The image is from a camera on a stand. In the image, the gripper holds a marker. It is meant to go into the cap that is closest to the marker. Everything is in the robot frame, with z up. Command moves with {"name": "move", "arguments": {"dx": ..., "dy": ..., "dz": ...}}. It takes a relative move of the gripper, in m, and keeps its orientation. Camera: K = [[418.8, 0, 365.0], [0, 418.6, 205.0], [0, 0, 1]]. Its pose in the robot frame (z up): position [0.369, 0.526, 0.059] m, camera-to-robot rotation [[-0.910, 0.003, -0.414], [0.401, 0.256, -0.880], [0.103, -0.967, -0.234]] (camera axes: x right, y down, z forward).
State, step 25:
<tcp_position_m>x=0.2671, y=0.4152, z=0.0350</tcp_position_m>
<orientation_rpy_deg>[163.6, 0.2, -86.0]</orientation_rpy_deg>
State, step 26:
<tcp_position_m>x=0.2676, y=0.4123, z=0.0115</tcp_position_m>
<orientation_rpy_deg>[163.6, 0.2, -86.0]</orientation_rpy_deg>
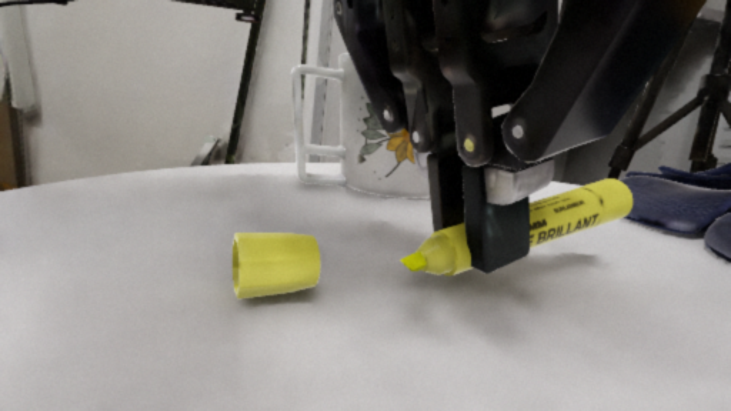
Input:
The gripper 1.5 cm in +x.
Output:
{"name": "move", "arguments": {"dx": 0.0150, "dy": 0.0000, "dz": 0.0000}}
